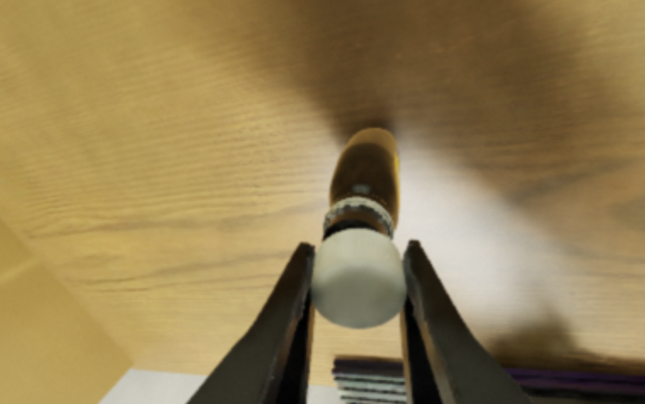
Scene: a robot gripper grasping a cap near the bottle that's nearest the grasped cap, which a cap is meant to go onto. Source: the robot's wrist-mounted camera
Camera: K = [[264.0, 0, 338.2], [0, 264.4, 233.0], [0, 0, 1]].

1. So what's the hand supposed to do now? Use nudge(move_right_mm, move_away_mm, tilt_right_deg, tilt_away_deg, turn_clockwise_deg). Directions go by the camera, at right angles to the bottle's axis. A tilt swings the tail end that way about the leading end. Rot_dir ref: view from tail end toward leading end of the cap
nudge(-2.9, 0.1, -8, 1, 0)
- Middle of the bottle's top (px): (353,248)
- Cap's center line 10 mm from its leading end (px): (357,285)
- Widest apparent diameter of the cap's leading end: 86 px
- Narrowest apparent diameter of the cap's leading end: 67 px
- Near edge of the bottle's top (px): (359,221)
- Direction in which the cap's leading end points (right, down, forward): [0.05, -0.54, 0.84]
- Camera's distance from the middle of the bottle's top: 9.9 cm
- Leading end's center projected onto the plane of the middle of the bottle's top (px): (360,250)
